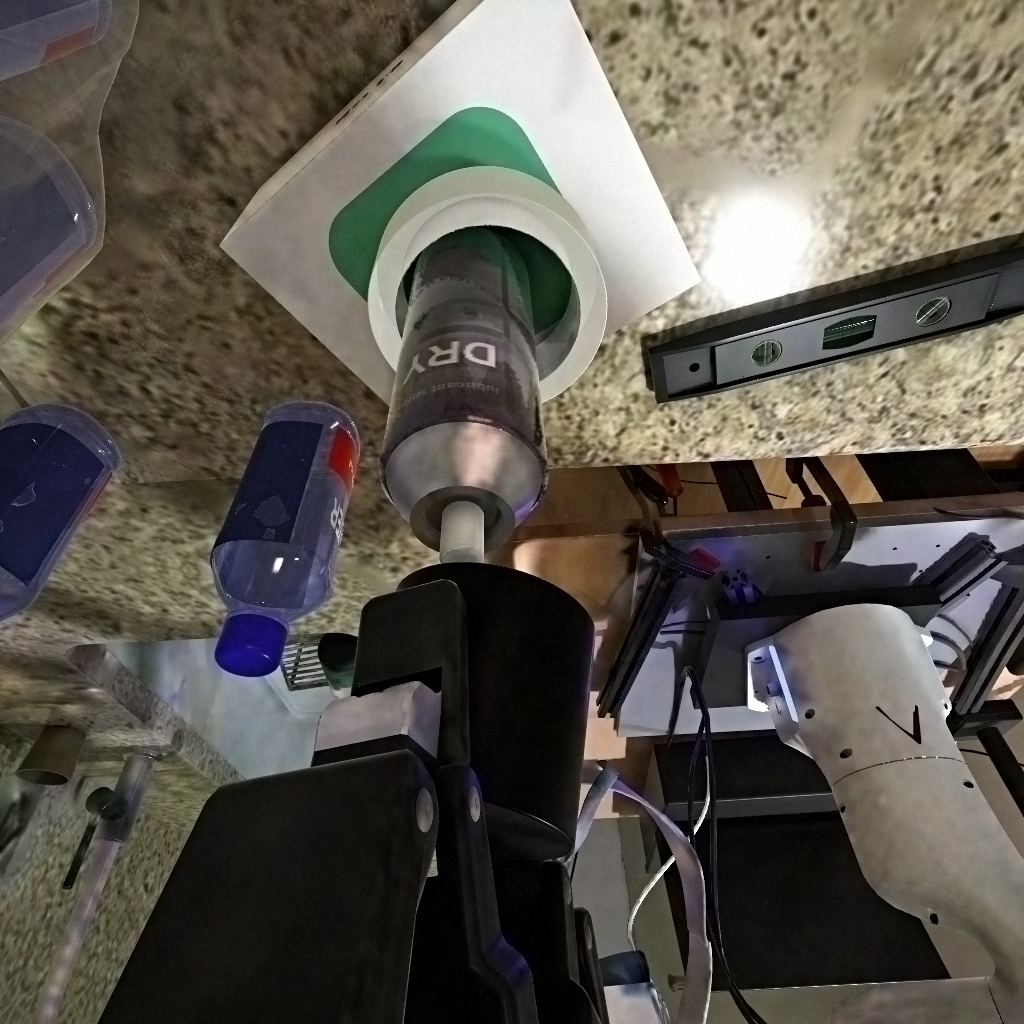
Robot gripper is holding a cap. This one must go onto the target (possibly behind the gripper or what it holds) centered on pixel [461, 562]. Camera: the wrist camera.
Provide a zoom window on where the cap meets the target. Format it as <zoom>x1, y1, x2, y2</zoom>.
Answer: <zoom>400, 460, 720, 780</zoom>
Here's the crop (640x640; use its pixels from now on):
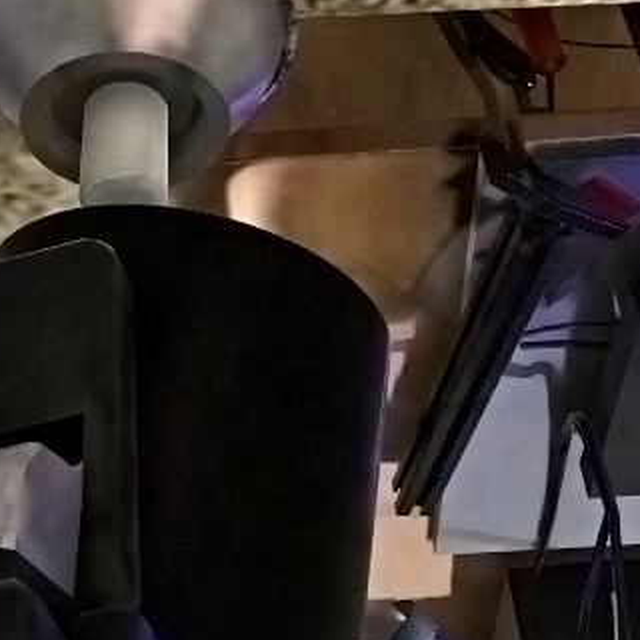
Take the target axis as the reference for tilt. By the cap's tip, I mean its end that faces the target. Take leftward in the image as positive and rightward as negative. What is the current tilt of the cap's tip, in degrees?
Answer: -12°
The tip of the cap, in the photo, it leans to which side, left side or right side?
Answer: right
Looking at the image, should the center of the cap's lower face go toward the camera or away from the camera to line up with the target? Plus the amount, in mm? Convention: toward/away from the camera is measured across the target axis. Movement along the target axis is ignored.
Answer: 1.9 mm toward
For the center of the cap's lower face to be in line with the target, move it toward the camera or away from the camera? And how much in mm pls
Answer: 1.9 mm toward
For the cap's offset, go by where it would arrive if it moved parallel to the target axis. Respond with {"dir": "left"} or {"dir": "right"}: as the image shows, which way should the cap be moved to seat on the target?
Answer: {"dir": "left"}
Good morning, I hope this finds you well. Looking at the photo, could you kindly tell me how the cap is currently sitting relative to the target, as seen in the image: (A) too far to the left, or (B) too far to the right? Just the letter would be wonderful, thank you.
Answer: B
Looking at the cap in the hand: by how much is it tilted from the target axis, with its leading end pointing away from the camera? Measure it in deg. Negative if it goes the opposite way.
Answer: -3
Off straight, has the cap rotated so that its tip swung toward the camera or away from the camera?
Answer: Toward the camera
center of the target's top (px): (123, 204)
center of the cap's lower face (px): (186, 324)
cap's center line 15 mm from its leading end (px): (161, 435)
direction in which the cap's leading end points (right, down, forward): [0.18, -0.75, 0.64]
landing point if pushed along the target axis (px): (185, 213)
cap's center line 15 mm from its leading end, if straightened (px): (187, 435)
